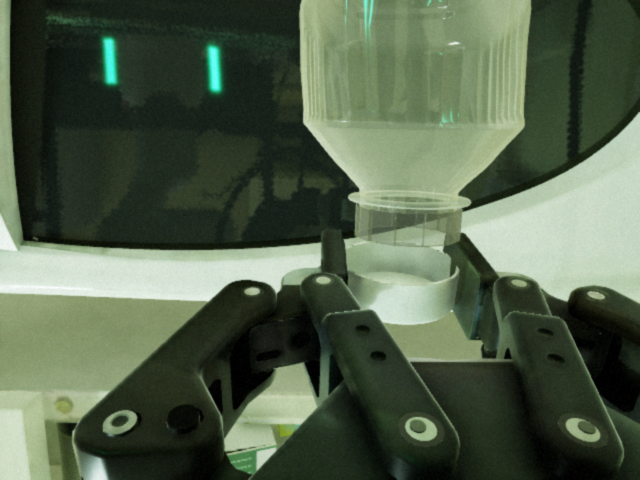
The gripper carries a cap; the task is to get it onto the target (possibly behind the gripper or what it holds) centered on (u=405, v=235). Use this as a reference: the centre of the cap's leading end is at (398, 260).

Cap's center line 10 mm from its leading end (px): (395, 287)
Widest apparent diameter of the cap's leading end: 122 px
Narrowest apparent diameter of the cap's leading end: 43 px
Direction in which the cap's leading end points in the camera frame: [0.04, -0.94, -0.33]
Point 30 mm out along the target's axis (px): (400, 319)

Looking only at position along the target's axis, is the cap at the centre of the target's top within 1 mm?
No
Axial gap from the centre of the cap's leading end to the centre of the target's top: 9 mm
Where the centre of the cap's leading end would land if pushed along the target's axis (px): (399, 235)

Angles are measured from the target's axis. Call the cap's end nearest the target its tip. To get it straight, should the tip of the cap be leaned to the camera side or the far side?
Lean it 7° to the far side.

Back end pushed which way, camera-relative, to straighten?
Toward the camera.
